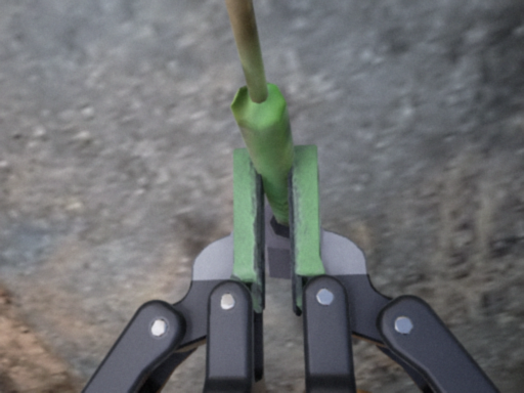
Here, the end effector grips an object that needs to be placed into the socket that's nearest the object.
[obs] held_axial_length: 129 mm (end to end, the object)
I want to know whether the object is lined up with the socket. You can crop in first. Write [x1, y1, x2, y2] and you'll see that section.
[210, 140, 340, 270]
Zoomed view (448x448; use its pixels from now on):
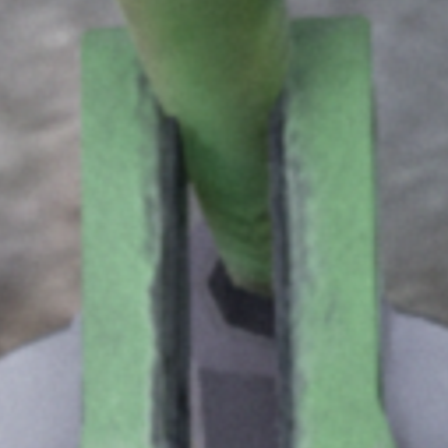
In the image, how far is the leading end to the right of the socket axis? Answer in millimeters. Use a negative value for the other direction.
0.3
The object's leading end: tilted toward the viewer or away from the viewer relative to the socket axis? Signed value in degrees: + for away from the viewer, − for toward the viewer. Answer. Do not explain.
13
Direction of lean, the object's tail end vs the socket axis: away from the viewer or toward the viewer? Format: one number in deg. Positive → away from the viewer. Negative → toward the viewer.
-13
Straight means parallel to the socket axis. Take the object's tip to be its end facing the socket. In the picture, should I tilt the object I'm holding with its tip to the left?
Yes
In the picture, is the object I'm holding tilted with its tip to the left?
No
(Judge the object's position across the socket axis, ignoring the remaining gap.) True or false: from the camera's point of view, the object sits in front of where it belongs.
False
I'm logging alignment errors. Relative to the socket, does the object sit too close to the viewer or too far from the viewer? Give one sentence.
It sits too far from the viewer.
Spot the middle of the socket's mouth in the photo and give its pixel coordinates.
x=268, y=282
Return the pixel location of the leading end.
x=271, y=250
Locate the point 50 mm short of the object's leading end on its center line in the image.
x=231, y=104
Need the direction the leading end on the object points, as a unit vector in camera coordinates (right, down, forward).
[0.13, 0.30, 0.94]
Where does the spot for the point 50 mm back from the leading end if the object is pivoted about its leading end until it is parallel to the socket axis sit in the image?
x=274, y=1
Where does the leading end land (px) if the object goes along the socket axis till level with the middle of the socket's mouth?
x=271, y=259
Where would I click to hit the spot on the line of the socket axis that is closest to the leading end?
x=268, y=273
